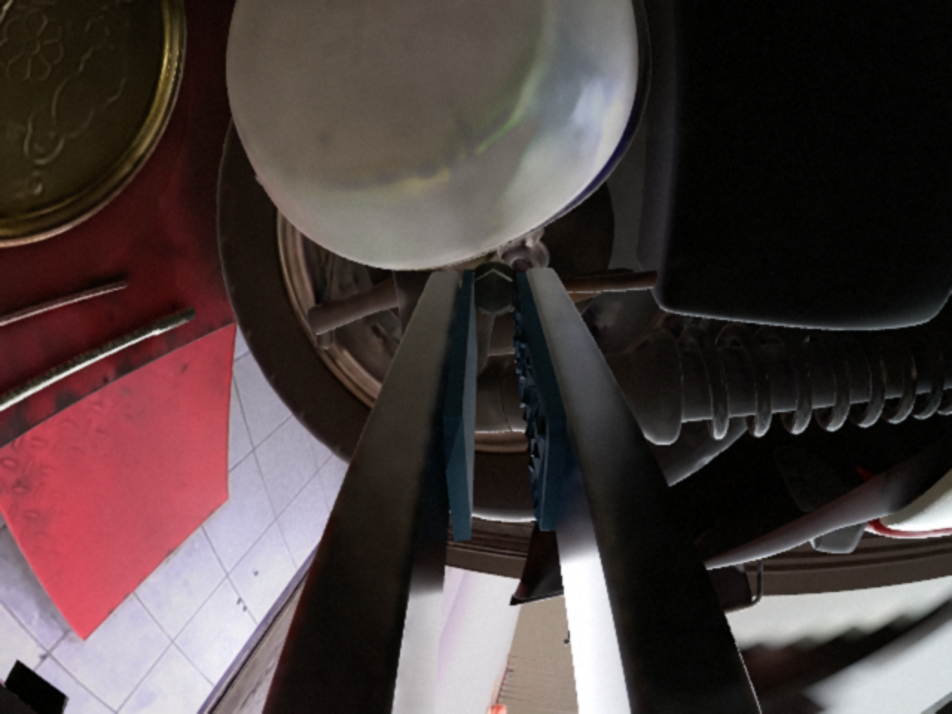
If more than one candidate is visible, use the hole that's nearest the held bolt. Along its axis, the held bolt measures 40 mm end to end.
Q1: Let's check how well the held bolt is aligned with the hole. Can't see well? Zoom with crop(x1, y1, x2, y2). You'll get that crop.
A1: crop(410, 180, 560, 330)
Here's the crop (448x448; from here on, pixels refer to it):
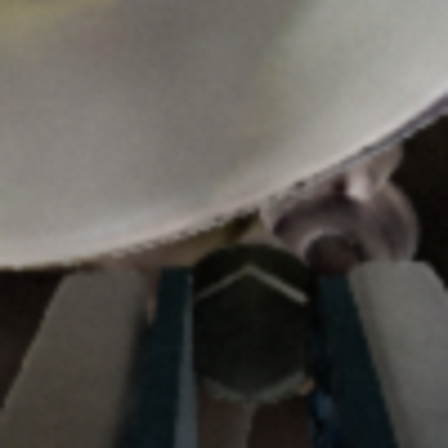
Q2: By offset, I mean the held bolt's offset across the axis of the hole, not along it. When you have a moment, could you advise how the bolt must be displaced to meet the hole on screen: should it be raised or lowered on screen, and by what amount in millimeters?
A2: Lowered, 3 mm
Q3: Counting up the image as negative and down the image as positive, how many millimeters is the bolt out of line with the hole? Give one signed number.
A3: -3 mm
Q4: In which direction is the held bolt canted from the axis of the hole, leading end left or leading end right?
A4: left
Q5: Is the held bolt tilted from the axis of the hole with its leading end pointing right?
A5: no
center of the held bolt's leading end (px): (262, 262)
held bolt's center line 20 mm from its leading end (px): (256, 293)
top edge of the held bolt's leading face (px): (262, 232)
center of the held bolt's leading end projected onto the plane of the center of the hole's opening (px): (299, 231)
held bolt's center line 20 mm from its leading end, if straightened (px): (213, 301)
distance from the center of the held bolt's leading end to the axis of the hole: 5 mm
